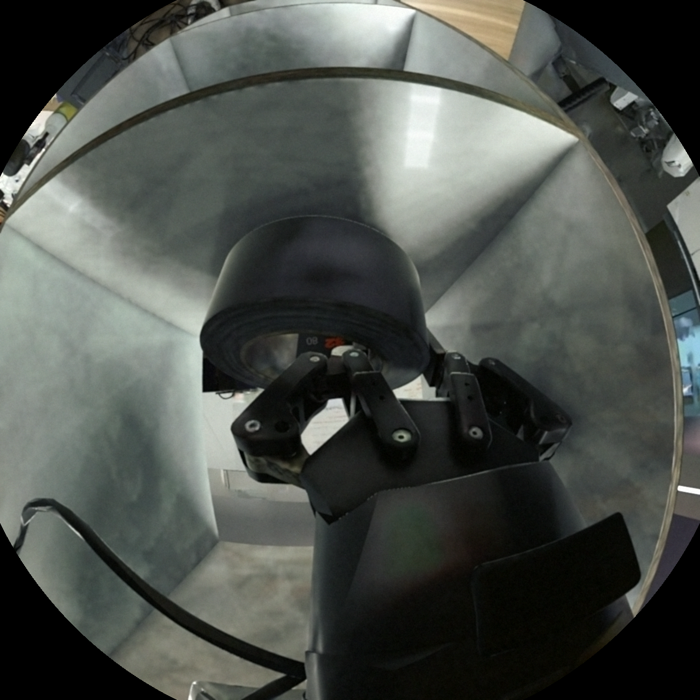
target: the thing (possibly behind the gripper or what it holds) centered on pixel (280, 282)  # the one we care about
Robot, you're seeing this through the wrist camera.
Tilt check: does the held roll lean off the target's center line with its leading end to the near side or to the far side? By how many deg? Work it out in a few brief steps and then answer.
If it were straight, the held roll would be seen about 67° from end-on
It's seen about 53° from end-on
Its rear end leans 67 - 53 = 14° to the near side, so its leading end points to the far side
Answer: Far side, 14°
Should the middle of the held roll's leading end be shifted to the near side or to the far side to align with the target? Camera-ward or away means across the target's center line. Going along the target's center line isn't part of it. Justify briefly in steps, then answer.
Leading end at (319, 296), target at (280, 282)
Gap along the axis ≈ 22.7 mm
Pushed straight on, it lands at (318, 265)
Its miss has a component of 15.6 px to the near side
Scale that way ≈ 0.64 px/mm
Offset = 15.6 / 0.64 = 24.4 mm
Answer: Far side
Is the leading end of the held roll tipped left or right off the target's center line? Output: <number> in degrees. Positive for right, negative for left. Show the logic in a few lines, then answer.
Leading end at (319, 296)
30 mm back along its center line: (315, 336)
If it were straight, that would be at (321, 341)
The difference has a component of 6.8 px left
At about 1.65 px/mm, that's 6.8 / 1.65 = 4.1 mm
Its rear end leans asin(4.1 / 30) = 8° that way, so its leading end points right
Answer: 8
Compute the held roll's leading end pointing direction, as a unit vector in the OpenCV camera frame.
[0.02, -0.90, 0.44]
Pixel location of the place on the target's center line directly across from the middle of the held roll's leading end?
(279, 310)
